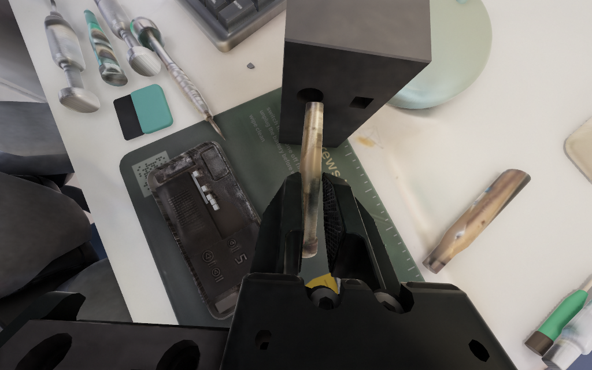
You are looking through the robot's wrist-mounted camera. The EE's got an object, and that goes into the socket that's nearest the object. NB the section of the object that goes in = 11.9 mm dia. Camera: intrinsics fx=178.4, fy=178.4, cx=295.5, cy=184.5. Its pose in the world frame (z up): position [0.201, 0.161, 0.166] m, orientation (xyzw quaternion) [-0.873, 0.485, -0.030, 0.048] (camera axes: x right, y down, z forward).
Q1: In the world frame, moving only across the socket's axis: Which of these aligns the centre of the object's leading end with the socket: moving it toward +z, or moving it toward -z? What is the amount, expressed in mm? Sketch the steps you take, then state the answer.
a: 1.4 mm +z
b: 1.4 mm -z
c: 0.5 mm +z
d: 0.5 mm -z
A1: Move to the right ≈ -2.7 mm, along [0.48, -0.87, 0.07]
Move further from the camera ≈ -1.6 mm, along [0.03, -0.06, -1.00]
z: -2.7 × 0.07 + -1.6 × -1.0 = 1.4 mm
So: a

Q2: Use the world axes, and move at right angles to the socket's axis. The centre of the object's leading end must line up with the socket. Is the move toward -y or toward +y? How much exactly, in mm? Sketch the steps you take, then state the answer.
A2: Move to the right ≈ -2.7 mm, along [0.48, -0.87, 0.07]
Move further from the camera ≈ -1.6 mm, along [0.03, -0.06, -1.00]
y: -2.7 × -0.87 + -1.6 × -0.06 = 2.4 mm
So: 2.4 mm +y

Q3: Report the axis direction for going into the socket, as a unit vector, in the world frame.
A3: [0.88, 0.48, 0.00]

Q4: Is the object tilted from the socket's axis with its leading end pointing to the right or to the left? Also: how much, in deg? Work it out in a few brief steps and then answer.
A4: Leading end at (314, 103)
50 mm back along its center line: (308, 194)
If it were straight, that would be at (310, 198)
The difference has a component of 2.2 px to the left
At about 1.85 px/mm, that's 2.2 / 1.85 = 1.2 mm
Its rear end leans asin(1.2 / 50) = 1° that way, so its leading end points to the right
So: 1 degree right

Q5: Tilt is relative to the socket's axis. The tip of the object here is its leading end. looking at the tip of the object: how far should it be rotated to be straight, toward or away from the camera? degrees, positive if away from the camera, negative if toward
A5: +20°

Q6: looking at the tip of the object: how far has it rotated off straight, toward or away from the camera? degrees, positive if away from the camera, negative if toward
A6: -20°

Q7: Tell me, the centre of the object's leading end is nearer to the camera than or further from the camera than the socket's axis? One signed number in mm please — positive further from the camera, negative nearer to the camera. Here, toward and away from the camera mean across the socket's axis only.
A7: 1.6
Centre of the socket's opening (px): (309, 96)
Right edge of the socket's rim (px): (323, 97)
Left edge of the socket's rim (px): (296, 96)
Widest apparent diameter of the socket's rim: 27 px
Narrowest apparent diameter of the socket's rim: 17 px
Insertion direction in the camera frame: [0.05, -0.99, 0.11]
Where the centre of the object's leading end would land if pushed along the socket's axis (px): (315, 98)
